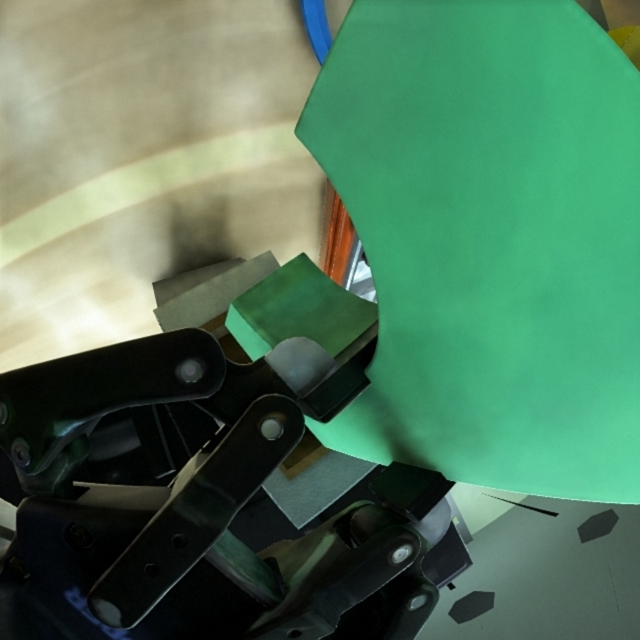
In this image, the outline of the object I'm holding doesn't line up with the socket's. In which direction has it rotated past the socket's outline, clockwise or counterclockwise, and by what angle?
Counterclockwise, 6°.
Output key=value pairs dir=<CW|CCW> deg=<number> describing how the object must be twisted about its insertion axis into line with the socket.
dir=CW deg=6
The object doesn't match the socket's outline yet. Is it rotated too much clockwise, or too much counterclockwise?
It's rotated too much counterclockwise.
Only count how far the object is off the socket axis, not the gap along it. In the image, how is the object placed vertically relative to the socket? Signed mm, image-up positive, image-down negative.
+6 mm
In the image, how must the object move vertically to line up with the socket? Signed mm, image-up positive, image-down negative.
-6 mm
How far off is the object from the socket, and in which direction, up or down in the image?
6 mm up
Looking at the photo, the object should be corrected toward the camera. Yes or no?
Yes
